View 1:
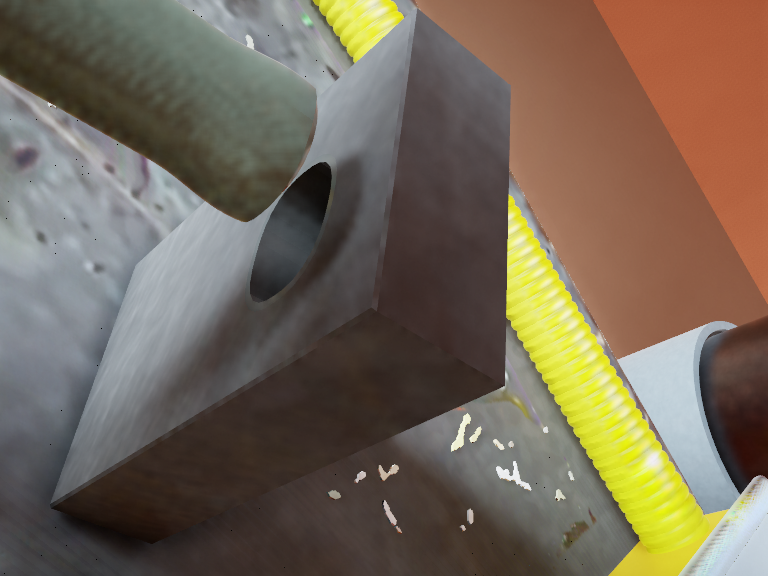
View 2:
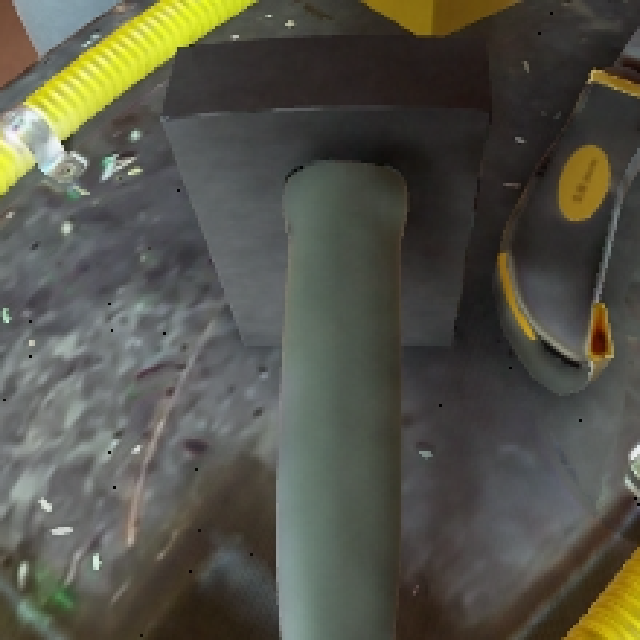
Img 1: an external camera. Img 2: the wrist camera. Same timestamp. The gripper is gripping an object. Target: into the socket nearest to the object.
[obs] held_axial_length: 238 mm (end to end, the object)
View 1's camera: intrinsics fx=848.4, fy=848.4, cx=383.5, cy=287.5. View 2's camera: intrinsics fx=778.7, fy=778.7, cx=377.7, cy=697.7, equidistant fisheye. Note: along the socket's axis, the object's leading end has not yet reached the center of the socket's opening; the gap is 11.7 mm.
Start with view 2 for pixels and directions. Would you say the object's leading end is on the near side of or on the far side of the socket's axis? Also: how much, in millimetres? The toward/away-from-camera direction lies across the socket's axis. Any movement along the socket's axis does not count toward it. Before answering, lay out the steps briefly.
View 2: leading end at [347, 185], socket at [345, 189]
View 1: leading end at [284, 158], socket at [290, 230]
Let g be the gap along the axis, d the offset away from view 2's camera, and s the offset to the right in view 2
s ≈ 0.4 mm
In view 2 it looks -0.8 mm out along the axis: 0.77 g + 0.64 d = -0.8
In view 1 it looks -9.4 mm across the axis (down is positive): 0.63 d + 0.78 s = -9.4
Solving: g = 11.8 mm, d = -15.4 mm
So: 15.4 mm to the near side
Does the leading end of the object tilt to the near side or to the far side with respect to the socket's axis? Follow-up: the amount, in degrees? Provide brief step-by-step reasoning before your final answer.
If it were straight, the object would be seen about 50° from end-on
It's seen about 51° from end-on
Its back end leans 51 - 50 = 1° to the far side, so its leading end points to the near side
So: 1 deg to the near side
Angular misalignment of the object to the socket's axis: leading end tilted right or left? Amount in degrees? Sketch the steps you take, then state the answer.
Leading end at [347, 185]
50 mm back along its center line: [340, 388]
If it were straight, that would be at [338, 388]
The difference has a component of 1.4 px right
At about 5.33 px/mm, that's 1.4 / 5.33 = 0.3 mm
Its back end leans asin(0.3 / 50) = 0° that way
So: 0 deg
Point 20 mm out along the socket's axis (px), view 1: [193, 172]
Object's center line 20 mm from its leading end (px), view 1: [175, 88]
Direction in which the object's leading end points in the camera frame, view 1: [0.76, 0.45, 0.47]
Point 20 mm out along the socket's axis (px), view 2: [342, 254]
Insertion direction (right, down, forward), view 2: [0.02, -1.00, 0.04]
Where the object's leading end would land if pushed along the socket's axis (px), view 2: [349, 147]
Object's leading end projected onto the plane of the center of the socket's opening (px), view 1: [342, 195]
